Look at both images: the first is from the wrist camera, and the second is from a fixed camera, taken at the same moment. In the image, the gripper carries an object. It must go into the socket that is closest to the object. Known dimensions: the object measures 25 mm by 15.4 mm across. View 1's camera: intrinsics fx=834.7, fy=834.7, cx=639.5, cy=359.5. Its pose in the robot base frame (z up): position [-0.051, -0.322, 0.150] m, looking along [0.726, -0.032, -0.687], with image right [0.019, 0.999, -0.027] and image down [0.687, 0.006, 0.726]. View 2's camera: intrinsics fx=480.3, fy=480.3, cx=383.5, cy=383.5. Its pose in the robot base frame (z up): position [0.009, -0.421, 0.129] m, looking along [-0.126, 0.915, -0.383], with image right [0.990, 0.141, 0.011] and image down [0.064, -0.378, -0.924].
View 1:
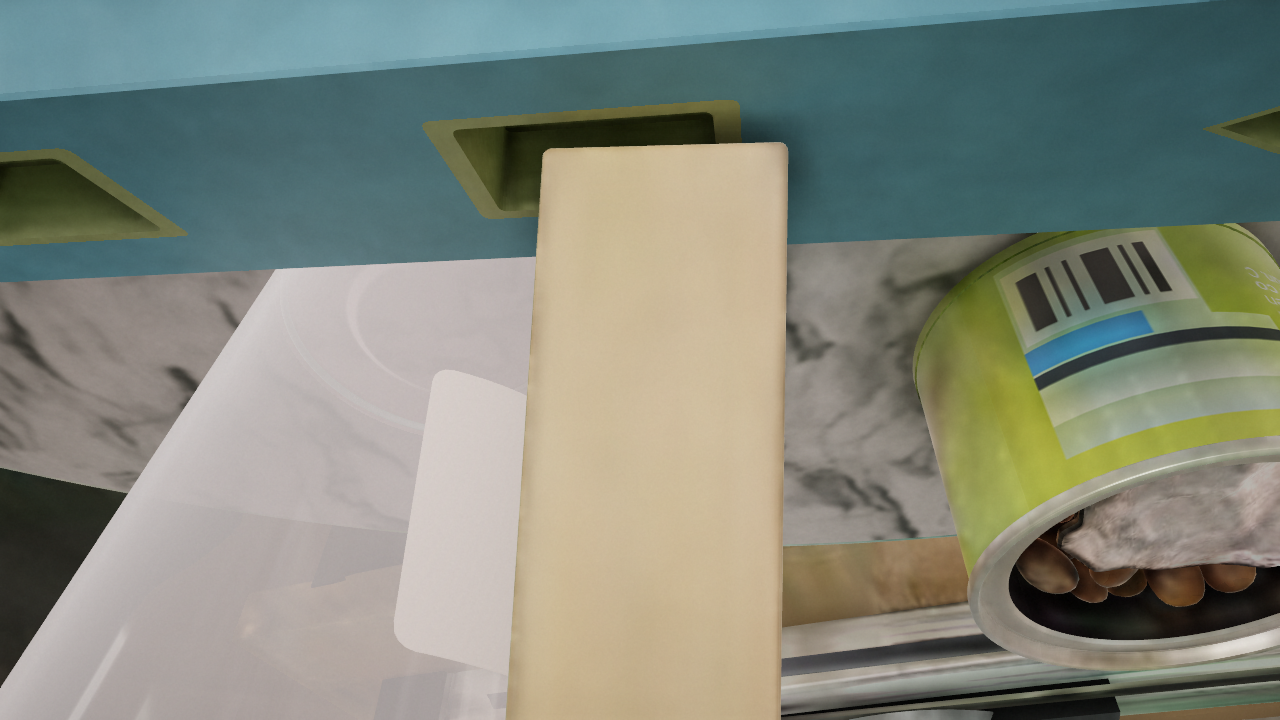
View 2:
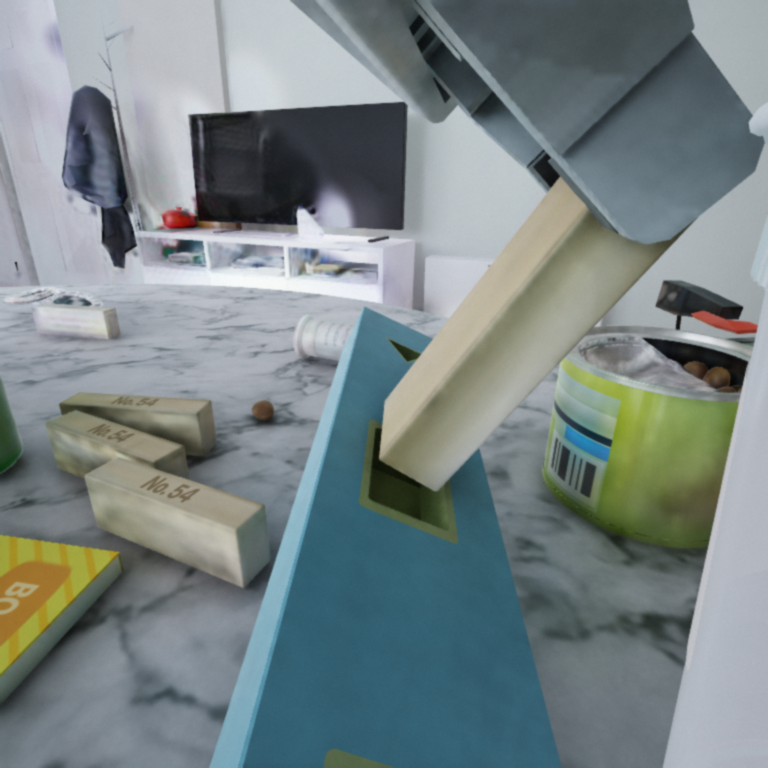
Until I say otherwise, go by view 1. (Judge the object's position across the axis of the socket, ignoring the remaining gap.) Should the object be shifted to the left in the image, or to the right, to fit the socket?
It should be shifted to the left.
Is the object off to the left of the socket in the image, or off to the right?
It's off to the right.
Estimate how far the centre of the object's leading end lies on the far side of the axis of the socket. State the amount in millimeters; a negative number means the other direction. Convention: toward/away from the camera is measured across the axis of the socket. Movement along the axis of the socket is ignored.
-2.5
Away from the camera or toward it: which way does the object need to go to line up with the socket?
away
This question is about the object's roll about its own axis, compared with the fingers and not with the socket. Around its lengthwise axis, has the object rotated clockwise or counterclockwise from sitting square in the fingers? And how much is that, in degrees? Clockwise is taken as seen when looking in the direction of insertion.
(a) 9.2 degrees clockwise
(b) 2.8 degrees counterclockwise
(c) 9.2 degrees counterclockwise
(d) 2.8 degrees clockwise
c
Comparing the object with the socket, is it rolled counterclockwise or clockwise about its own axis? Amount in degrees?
0.7 degrees counterclockwise
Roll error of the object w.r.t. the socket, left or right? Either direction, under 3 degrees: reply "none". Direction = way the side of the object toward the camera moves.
none
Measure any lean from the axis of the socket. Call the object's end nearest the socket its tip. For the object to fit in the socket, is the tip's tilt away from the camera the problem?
No
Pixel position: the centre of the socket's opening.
(595,167)
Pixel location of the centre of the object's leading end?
(671,172)
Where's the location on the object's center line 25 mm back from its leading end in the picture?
(662,400)
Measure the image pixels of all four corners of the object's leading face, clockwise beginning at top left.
(541,145), (788,138), (786,196), (576,199)
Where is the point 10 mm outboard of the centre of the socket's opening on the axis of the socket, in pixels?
(592,247)
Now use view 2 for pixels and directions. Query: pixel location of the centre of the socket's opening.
(408,474)
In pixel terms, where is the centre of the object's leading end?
(407,443)
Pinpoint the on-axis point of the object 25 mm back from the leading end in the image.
(474,365)
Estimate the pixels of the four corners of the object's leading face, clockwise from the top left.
(383,401), (432,430), (436,494), (377,460)
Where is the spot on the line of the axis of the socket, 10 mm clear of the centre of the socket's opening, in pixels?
(429,439)
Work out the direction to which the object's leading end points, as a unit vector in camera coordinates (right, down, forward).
[-0.55, 0.72, 0.42]
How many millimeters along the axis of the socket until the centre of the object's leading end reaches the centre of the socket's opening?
2.0 mm
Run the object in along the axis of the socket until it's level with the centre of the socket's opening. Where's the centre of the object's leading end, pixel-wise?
(404,450)
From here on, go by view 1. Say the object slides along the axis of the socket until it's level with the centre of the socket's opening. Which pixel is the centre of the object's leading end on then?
(671,156)
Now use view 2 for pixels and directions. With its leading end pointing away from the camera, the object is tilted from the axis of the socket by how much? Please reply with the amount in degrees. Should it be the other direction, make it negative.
0.2
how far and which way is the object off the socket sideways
3.7 mm left
